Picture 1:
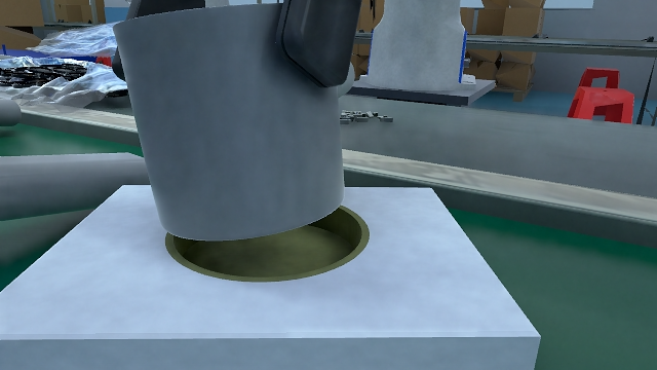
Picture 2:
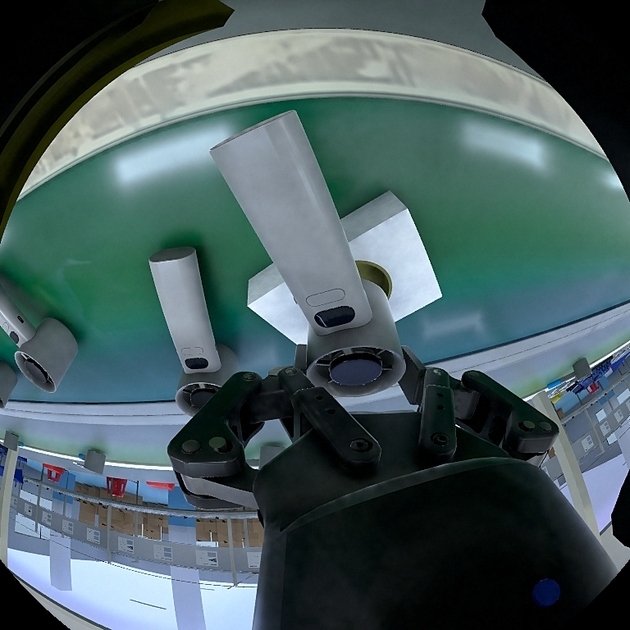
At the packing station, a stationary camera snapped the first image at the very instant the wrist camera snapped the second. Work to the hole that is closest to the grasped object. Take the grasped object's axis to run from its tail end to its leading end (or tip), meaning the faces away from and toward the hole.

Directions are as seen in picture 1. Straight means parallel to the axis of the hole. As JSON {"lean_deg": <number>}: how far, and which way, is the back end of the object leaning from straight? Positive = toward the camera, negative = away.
{"lean_deg": -5}
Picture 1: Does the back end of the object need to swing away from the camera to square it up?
No
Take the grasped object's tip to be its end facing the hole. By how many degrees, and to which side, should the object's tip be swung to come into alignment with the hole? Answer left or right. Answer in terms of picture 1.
6 degrees, left
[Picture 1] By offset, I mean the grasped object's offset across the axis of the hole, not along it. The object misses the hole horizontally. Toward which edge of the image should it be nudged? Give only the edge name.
right
